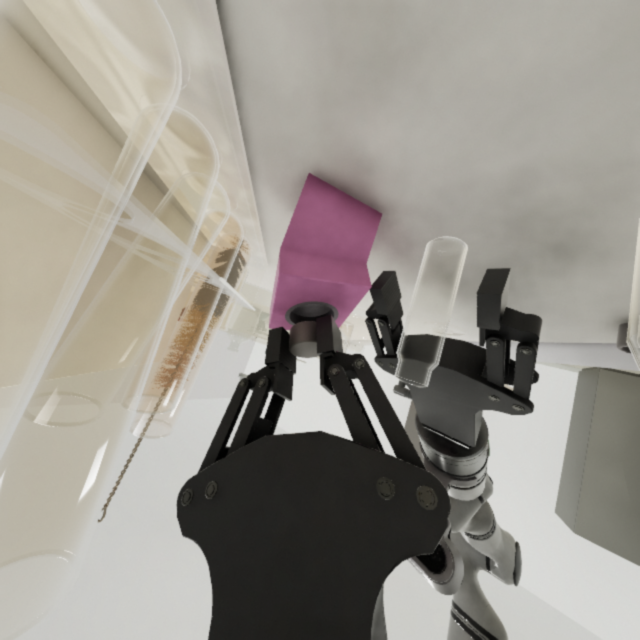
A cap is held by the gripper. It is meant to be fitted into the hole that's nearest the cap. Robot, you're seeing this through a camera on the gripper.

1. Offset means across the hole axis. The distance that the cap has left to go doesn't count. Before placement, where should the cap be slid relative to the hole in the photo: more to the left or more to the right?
It should be slid more to the right.
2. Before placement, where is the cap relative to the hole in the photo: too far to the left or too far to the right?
It's too far to the left.
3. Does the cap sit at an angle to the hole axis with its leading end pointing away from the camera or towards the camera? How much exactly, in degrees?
5° away
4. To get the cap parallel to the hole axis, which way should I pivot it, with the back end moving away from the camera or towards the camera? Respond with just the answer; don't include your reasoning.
Away
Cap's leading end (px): [308, 330]
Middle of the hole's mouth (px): [311, 316]
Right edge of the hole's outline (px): [334, 315]
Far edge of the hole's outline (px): [312, 327]
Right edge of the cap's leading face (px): [326, 330]
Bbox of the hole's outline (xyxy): [289, 304, 334, 327]
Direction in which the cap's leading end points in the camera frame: [-0.04, -0.83, 0.56]
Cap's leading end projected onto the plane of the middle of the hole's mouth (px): [307, 316]
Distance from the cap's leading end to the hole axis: 2 mm
